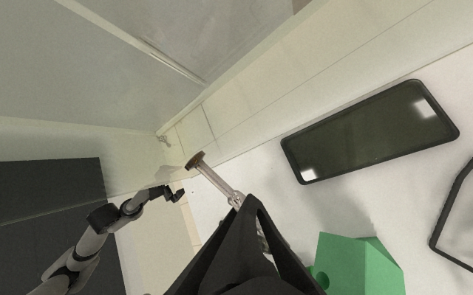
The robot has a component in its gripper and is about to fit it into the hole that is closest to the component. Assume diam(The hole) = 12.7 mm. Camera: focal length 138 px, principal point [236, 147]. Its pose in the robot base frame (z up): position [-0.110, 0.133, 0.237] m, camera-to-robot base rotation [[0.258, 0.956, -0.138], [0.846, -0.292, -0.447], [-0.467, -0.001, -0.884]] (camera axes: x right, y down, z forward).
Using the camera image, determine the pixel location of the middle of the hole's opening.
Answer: [322, 280]

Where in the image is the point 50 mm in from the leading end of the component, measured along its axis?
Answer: [260, 222]

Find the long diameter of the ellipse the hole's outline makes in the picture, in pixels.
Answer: 19 px

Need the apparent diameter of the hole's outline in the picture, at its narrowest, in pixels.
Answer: 13 px

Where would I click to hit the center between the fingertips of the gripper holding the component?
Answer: [247, 203]

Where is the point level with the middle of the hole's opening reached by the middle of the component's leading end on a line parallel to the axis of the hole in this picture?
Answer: [323, 276]

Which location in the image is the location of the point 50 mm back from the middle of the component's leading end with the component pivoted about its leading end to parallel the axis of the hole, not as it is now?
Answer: [258, 230]

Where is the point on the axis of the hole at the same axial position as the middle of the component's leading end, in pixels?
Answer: [299, 264]

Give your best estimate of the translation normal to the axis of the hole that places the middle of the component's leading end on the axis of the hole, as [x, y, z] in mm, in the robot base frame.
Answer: [2.0, -2.0, 1.5]

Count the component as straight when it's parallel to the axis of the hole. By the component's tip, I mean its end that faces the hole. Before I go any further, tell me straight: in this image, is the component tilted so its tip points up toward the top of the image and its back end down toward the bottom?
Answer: No

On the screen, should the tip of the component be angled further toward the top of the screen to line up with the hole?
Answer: Yes

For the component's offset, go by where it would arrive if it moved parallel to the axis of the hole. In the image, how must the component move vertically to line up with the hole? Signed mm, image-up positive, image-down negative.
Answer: -3 mm

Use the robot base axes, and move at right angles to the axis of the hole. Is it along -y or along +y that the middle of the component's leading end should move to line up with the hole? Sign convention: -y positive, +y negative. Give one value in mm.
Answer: 2

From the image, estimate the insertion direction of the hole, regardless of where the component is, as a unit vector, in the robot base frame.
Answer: [0.77, 0.40, -0.49]

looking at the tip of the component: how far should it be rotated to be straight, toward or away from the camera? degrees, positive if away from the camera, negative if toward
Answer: +2°

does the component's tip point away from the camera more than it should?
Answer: no

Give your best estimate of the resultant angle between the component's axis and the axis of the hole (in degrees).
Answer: 7°
